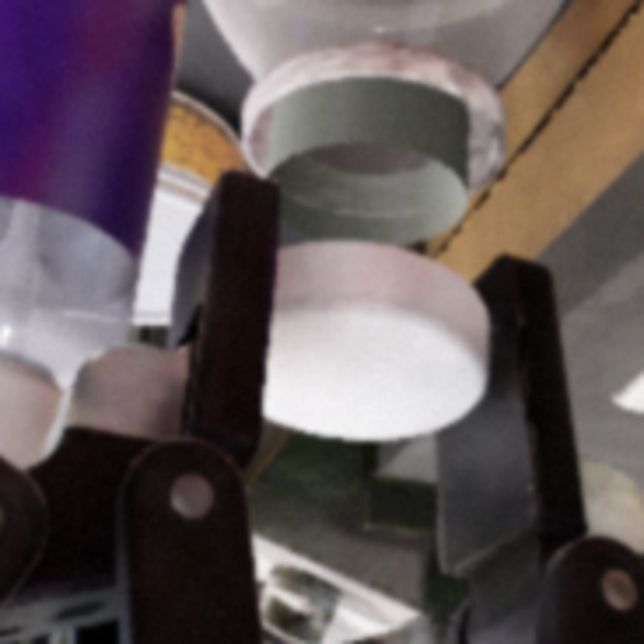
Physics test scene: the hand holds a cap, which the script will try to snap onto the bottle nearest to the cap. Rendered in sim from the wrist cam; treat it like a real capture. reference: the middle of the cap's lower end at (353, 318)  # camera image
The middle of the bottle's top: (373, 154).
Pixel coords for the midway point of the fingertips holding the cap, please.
(363, 248)
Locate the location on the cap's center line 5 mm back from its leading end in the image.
(350, 352)
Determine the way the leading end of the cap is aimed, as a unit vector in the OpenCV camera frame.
[0.12, -0.81, 0.58]
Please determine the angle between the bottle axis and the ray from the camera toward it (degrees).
57.1
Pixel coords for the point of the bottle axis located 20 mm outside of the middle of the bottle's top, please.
(365, 291)
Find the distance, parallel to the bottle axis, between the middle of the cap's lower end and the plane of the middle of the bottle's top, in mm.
19 mm
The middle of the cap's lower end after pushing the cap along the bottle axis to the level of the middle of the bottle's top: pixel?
(362, 191)
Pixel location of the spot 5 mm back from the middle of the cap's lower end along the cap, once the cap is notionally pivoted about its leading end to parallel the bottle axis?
(351, 354)
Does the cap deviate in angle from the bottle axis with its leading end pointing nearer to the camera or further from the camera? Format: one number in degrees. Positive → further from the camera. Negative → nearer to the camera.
+7.9
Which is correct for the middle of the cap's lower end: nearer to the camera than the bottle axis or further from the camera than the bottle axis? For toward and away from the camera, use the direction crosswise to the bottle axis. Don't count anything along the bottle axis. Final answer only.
further
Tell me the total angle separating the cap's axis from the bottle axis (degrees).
8.0
